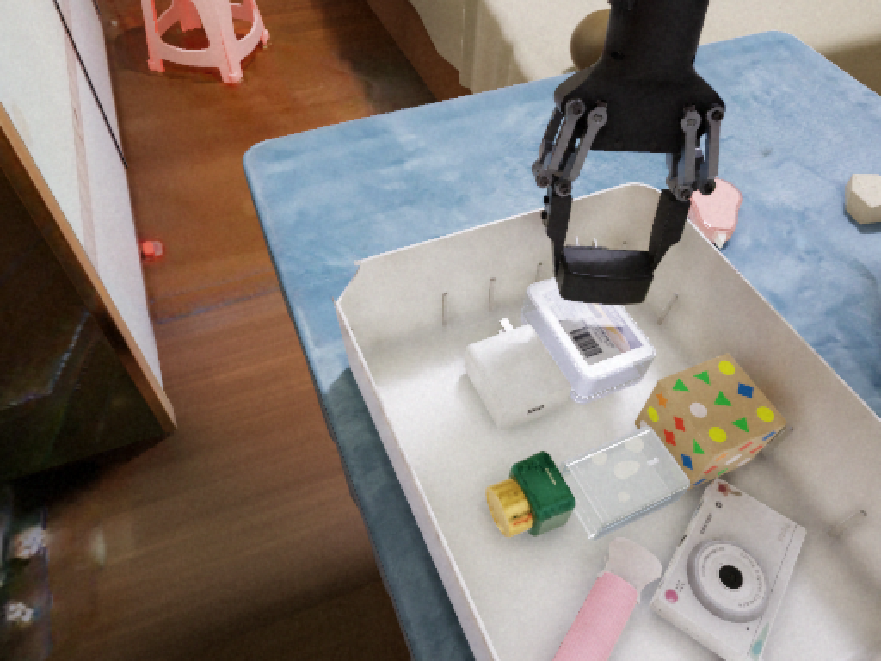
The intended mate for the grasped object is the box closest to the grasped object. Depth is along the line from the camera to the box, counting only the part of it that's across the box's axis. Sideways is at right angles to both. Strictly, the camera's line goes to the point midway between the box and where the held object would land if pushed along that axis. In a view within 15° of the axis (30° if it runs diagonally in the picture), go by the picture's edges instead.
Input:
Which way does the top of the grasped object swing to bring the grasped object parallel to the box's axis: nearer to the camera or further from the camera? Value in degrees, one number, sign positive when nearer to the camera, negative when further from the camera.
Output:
+5
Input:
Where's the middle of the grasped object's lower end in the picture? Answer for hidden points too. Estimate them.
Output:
(599, 289)
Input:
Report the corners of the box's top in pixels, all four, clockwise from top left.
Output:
(522, 286), (591, 264), (661, 354), (587, 382)
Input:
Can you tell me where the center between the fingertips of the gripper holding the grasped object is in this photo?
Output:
(599, 279)
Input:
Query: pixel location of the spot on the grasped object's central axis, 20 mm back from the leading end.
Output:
(606, 267)
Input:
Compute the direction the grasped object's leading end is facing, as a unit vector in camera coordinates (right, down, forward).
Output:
[-0.05, 0.68, 0.73]
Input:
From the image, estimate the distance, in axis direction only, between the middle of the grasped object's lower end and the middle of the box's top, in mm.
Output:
31 mm
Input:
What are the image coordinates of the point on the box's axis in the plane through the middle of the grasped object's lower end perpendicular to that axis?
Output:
(600, 290)
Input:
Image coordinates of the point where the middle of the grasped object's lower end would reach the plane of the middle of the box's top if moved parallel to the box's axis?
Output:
(588, 318)
